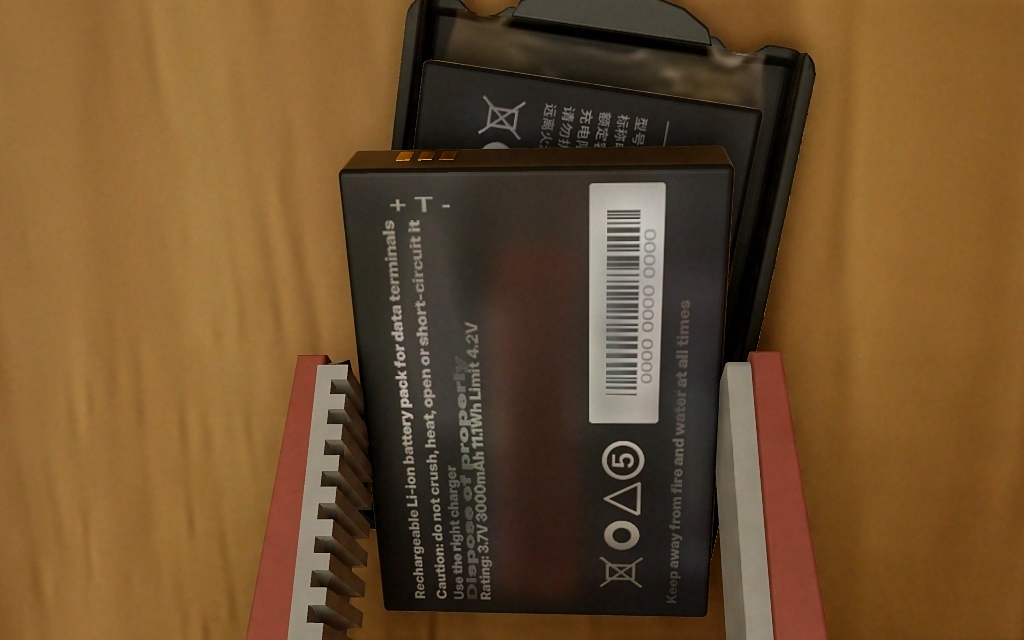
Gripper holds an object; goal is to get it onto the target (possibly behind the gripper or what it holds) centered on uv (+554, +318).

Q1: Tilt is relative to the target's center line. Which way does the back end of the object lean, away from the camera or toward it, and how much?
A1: Away from the camera, 10 degrees.
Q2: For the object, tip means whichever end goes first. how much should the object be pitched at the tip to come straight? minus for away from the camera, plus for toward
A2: -10°
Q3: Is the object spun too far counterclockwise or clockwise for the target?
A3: Counterclockwise
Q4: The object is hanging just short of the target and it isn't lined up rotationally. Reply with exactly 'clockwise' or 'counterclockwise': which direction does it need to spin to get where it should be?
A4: clockwise
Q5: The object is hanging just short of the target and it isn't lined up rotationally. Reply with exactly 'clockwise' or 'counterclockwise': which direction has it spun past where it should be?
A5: counterclockwise
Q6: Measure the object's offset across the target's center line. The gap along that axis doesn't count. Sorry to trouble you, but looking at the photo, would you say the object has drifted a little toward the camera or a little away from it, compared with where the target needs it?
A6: away
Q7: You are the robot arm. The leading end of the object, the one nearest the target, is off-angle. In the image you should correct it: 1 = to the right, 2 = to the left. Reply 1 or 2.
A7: 1
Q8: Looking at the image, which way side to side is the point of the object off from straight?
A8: Left
